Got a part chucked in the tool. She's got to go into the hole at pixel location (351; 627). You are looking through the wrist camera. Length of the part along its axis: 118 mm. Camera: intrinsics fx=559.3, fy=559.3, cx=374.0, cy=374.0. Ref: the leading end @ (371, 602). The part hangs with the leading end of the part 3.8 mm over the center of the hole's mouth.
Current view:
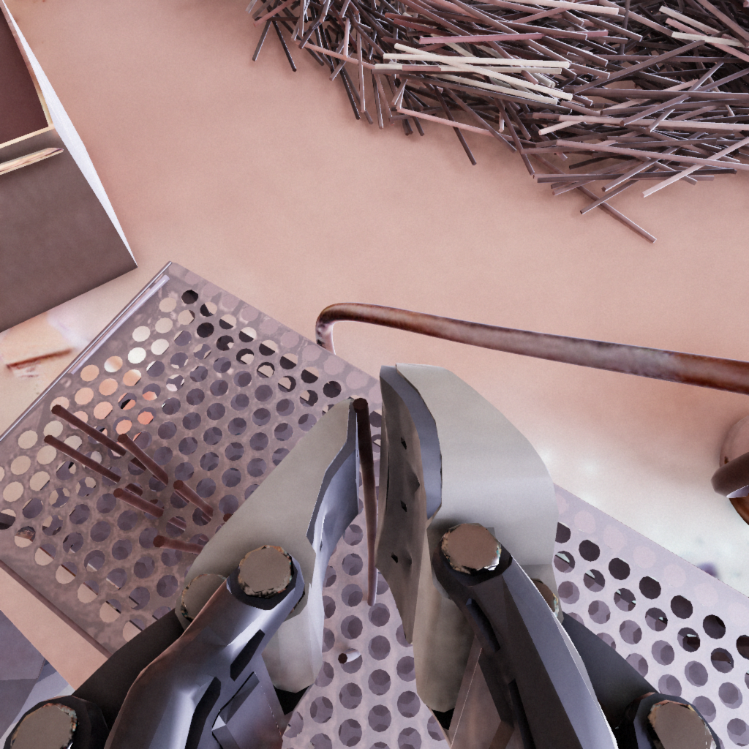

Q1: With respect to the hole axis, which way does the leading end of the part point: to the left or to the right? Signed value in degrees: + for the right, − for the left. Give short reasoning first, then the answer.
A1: Leading end at (371, 602)
50 mm back along its center line: (368, 544)
If it were straight, that would be at (366, 593)
The difference has a component of 1.2 px to the right
At about 3.48 px/mm, that's 1.2 / 3.48 = 0.3 mm
Its rear end leans asin(0.3 / 50) = 0° that way
Final answer: 0
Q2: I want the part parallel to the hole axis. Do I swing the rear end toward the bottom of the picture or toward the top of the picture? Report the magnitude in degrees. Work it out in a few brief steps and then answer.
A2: Leading end at (371, 602)
50 mm back along its center line: (368, 544)
If it were straight, that would be at (366, 593)
The difference has a component of 49.6 px toward the top of the picture
At about 3.67 px/mm, that's 49.6 / 3.67 = 13.5 mm
Its rear end leans asin(13.5 / 50) = 16° that way, so its leading end points toward the bottom of the picture
Final answer: Down, 16°
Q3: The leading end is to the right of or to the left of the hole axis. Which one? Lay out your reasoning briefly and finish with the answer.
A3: Leading end at (371, 602), hole at (351, 627)
Gap along the axis ≈ 3.8 mm
Pushed straight in, it lands at (371, 602)
Its miss has a component of 19.8 px to the right
Scale that way ≈ 2.74 px/mm
Offset = 19.8 / 2.74 = 7.2 mm
Final answer: Right
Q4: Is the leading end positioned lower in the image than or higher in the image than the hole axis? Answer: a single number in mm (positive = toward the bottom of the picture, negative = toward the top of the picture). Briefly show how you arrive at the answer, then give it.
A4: Leading end at (371, 602), hole at (351, 627)
Gap along the axis ≈ 3.8 mm
Pushed straight in, it lands at (371, 602)
Its miss has a component of 24.3 px toward the top of the picture
Scale that way ≈ 2.98 px/mm
Offset = 24.3 / 2.98 = 8.2 mm
Final answer: -8.2
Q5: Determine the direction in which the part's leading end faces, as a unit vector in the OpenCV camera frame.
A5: [0.01, 0.65, 0.76]
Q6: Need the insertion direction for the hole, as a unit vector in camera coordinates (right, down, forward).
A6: [0.02, 0.42, 0.91]
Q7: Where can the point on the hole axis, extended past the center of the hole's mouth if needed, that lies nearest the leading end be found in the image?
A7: (351, 627)
